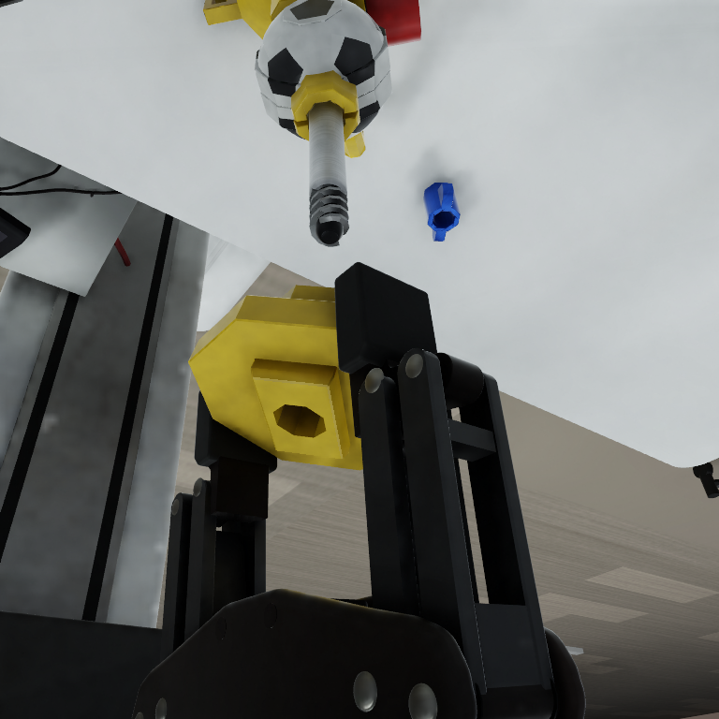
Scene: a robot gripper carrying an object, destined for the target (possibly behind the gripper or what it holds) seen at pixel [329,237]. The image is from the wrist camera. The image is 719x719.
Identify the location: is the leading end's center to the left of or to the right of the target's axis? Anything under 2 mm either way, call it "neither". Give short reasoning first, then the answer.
Leading end at (329, 330), target at (329, 237)
Gap along the axis ≈ 25.2 mm
Pushed straight on, it lands at (327, 255)
Its miss has a component of 3.0 px to the left
Scale that way ≈ 3.93 px/mm
Offset = 3.0 / 3.93 = 0.8 mm
Answer: neither
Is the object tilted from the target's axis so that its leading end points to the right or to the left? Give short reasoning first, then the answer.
Leading end at (329, 330)
20 mm back along its center line: (307, 397)
If it were straight, that would be at (331, 402)
The difference has a component of 23.5 px to the left
At about 4.67 px/mm, that's 23.5 / 4.67 = 5.0 mm
Its tail end leans asin(5.0 / 20) = 14° that way, so its leading end points to the right
Answer: Right
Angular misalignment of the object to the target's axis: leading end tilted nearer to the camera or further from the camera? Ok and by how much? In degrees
4° further
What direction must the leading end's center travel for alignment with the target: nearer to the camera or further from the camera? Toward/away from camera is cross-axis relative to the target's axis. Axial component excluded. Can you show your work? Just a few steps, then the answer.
Leading end at (329, 330), target at (329, 237)
Gap along the axis ≈ 25.2 mm
Pushed straight on, it lands at (327, 255)
Its miss has a component of 18.4 px further from the camera
Scale that way ≈ 2.93 px/mm
Offset = 18.4 / 2.93 = 6.3 mm
Answer: Nearer
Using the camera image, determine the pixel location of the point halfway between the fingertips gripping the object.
(301, 354)
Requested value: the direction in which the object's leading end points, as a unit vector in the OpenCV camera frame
[0.20, -0.74, 0.64]
